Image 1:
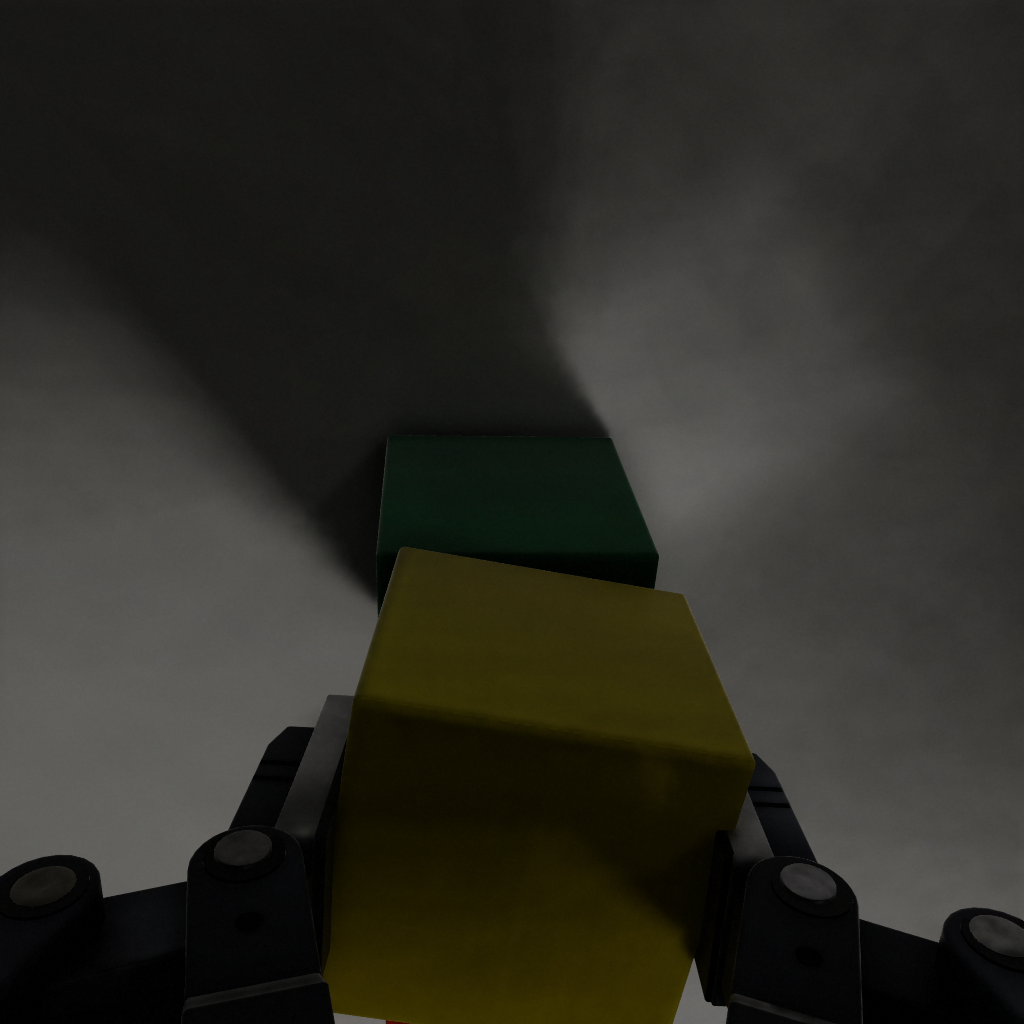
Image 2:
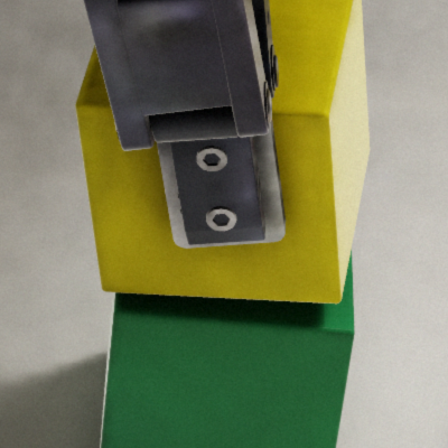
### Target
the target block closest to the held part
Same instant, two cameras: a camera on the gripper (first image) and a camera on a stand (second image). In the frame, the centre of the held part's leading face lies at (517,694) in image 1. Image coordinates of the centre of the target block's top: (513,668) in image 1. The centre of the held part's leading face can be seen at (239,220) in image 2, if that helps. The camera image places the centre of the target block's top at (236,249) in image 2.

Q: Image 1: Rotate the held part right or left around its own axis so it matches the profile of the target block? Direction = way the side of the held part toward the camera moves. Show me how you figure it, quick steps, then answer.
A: Across its leading end, its midline runs from (380,671) to (652,716)
Matched to the target block, that would run from (379,689) to (656,698)
So it's rolled about 8° right
Answer: Left

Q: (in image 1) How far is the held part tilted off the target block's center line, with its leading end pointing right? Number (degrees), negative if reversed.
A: 3

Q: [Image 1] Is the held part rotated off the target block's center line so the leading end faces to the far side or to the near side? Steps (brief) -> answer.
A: If it were straight, the held part would be seen about 41° from end-on
It's seen about 31° from end-on
Its back end leans 41 - 31 = 10° to the near side, so its leading end points to the far side
Answer: Far side

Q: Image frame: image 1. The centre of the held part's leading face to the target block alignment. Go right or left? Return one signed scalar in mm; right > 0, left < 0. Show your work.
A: Leading end at (517,694), target block at (513,668)
Gap along the axis ≈ 7.5 mm
Pushed straight on, it lands at (514,667)
Its miss has a component of 1.4 px right
Scale that way ≈ 5.41 px/mm
Offset = 1.4 / 5.41 = 0.3 mm
Answer: -0.3

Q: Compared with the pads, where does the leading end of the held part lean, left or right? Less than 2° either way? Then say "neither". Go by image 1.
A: neither
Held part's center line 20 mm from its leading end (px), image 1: (518,760)
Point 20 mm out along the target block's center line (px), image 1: (522,745)
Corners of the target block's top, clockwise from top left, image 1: (374,554), (662,554), (630,763), (380,769)
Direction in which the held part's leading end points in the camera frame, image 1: [0.00, -0.33, 0.94]
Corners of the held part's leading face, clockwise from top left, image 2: (144,140), (370,150), (341,306), (100,293)
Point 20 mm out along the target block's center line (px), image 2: (246,172)
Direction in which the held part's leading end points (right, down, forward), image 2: [0.05, 0.75, 0.65]
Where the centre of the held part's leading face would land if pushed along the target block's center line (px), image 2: (235,249)

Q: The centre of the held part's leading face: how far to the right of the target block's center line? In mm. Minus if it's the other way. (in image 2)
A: -0.2
